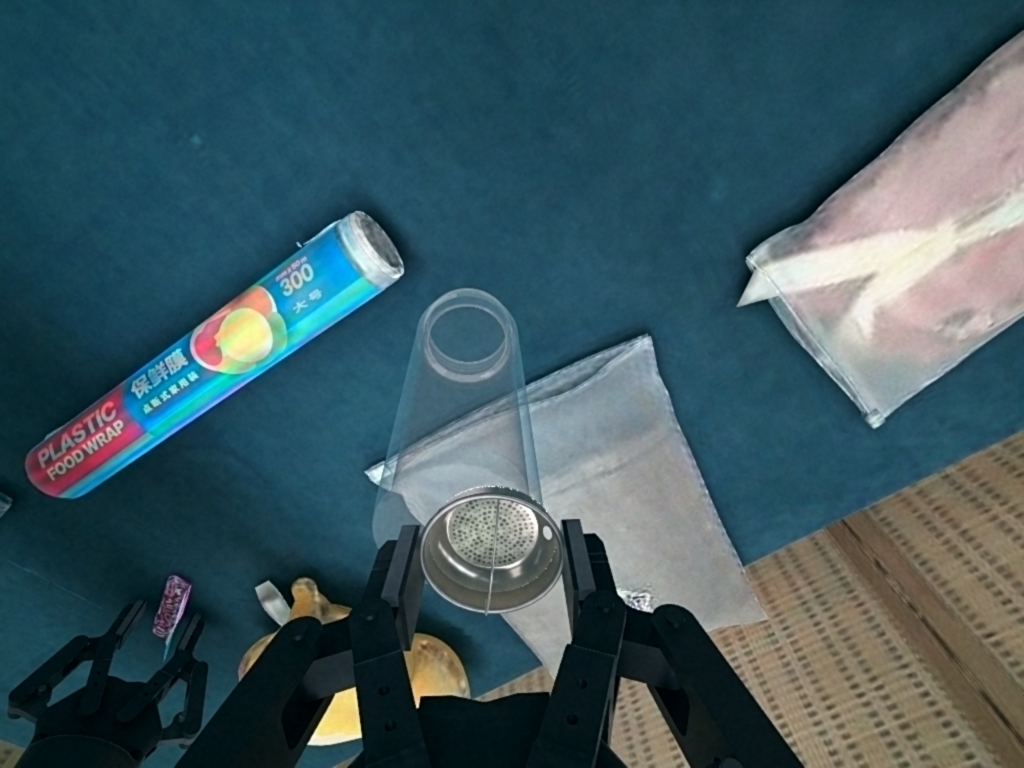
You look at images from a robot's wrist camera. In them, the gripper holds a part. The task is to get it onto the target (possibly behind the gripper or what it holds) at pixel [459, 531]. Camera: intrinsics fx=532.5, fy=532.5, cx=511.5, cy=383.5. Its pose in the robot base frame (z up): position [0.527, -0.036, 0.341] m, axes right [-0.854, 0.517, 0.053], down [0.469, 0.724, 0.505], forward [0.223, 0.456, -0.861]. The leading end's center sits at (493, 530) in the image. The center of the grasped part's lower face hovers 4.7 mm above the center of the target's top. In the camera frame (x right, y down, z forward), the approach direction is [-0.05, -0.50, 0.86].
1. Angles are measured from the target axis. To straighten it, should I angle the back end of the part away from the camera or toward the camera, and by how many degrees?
Away from the camera, 9 degrees

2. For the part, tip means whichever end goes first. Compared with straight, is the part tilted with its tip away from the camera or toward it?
It's tilted with its tip away from the camera.

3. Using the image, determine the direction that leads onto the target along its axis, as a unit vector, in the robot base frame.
[0.00, 0.00, -1.00]

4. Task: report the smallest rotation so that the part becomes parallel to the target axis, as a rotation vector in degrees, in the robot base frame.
[-9, 2, 0]

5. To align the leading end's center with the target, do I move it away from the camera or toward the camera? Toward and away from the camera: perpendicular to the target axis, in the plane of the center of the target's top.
Away

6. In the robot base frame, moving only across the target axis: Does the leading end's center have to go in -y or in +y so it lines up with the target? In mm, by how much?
-y, 2.6 mm

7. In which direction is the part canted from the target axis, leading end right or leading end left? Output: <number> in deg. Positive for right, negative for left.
3

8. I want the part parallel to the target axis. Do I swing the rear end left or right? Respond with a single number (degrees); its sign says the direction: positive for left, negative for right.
-3

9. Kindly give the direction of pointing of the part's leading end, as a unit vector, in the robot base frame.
[0.04, 0.16, -0.99]

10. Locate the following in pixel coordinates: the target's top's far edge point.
(460, 589)

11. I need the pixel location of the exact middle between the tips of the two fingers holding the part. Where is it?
(492, 549)

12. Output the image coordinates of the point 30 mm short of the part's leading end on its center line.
(490, 588)

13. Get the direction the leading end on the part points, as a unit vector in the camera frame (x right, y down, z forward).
[0.00, -0.37, 0.93]

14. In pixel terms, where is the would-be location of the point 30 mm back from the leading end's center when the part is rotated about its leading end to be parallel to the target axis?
(495, 598)

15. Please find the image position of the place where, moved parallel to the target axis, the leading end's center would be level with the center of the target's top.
(492, 520)

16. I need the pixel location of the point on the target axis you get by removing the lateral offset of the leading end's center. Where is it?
(458, 540)

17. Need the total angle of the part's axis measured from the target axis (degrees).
9°
